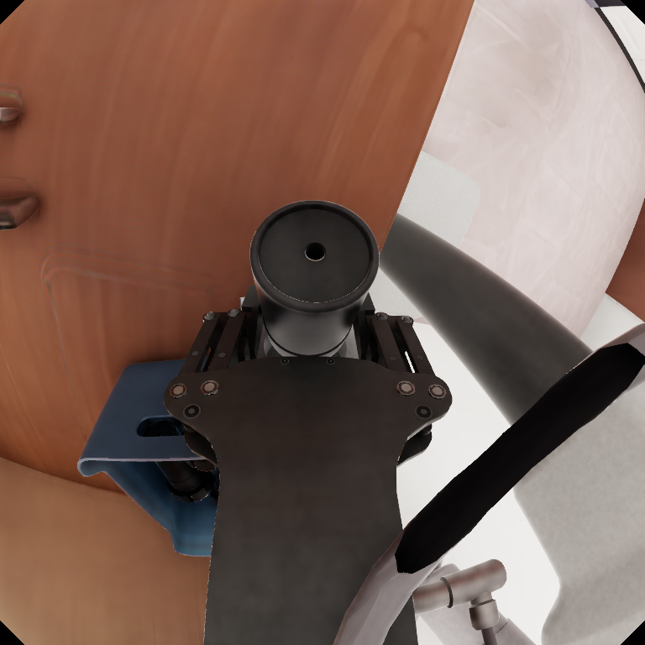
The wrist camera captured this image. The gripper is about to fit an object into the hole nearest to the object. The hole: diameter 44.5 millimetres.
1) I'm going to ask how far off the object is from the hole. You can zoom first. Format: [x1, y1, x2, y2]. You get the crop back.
[120, 70, 480, 430]
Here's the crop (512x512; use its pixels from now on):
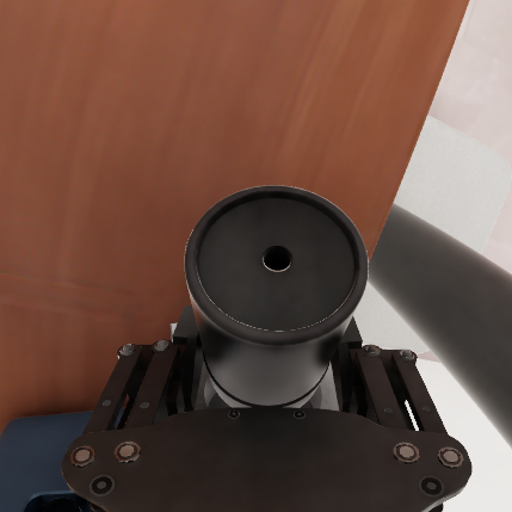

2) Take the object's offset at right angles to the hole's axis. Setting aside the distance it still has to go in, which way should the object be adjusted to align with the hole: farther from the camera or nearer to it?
Nearer

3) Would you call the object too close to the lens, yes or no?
No

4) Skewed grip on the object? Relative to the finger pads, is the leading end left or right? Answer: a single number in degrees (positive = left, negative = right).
1

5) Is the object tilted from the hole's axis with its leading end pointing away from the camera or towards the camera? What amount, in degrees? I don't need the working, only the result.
Away, 26°

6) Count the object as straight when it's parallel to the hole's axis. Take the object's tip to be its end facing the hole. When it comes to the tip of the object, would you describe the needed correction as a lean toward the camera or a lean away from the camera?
Toward
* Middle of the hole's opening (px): (263, 390)
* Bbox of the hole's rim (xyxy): [204, 349, 321, 440]
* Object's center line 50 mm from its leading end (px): (271, 303)
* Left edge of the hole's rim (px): (205, 385)
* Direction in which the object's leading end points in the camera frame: [-0.08, 0.30, 0.95]
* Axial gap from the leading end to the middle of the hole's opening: 9.3 mm
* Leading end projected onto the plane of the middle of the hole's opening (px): (264, 377)
